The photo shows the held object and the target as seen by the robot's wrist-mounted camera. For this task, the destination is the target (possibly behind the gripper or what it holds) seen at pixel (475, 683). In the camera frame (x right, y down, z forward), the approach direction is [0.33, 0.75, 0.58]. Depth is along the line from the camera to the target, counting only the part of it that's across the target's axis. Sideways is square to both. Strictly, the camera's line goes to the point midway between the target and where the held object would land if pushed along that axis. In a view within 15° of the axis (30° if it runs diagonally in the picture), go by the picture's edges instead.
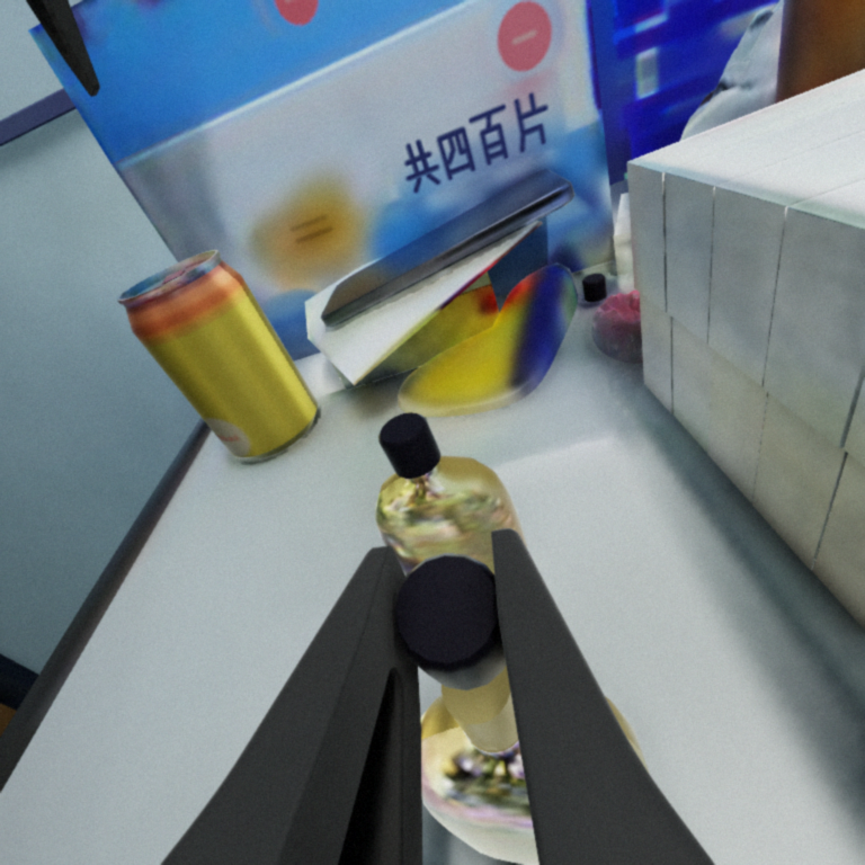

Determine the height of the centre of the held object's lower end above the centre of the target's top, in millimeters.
10.1 mm
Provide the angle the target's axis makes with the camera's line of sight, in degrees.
27 deg
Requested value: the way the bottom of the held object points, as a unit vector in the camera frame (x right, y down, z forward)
[0.21, 0.59, 0.78]
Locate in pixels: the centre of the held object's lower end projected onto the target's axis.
(456,654)
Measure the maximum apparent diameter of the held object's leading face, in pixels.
108 px
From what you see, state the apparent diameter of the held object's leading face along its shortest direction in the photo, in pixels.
98 px
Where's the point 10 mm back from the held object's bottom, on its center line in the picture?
(451,615)
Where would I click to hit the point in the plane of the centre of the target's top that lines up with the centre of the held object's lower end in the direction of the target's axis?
(481,664)
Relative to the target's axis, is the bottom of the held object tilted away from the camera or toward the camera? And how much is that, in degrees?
Away, 16 deg
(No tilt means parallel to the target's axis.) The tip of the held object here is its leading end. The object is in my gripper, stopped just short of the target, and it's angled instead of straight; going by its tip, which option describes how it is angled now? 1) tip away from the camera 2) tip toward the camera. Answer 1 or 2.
1
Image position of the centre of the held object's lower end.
(463,633)
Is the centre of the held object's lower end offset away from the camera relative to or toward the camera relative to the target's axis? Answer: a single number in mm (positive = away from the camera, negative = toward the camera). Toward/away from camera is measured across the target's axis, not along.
+1.9
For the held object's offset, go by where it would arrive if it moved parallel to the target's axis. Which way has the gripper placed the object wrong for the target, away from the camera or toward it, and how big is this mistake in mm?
Away from the camera, 1.9 mm.
